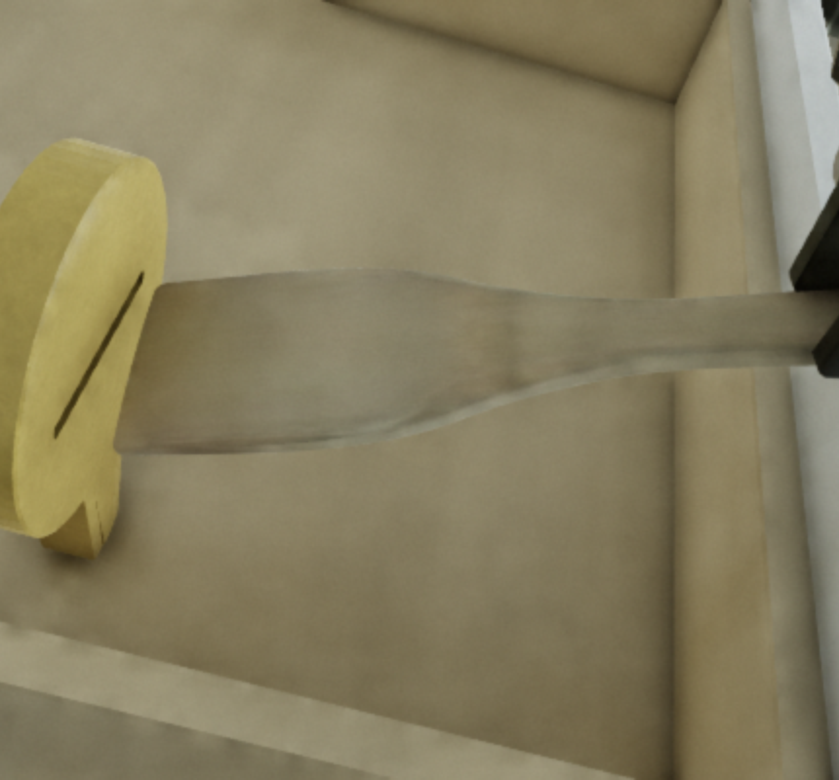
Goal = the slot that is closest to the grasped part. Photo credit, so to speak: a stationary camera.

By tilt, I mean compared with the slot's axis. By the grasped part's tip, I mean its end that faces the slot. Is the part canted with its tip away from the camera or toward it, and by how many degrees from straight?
Tip away from the camera, 8°
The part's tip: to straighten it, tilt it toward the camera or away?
Toward, by 8°.
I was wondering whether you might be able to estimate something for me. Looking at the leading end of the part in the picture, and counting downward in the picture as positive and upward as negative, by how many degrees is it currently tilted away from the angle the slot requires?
+18°
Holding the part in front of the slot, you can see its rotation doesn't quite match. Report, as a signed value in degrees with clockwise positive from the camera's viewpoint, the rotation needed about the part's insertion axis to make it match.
+2 degrees
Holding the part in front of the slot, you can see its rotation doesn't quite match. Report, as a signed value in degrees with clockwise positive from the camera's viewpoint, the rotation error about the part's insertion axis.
-2 degrees
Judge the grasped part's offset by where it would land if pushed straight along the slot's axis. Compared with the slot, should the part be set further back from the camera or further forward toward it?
Further back
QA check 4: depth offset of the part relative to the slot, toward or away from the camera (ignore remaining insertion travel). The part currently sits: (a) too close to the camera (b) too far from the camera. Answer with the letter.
a
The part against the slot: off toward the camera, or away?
toward the camera
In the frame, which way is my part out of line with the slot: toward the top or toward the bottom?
bottom
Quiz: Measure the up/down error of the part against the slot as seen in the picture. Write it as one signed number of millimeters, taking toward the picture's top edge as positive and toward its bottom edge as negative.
-1.9 mm
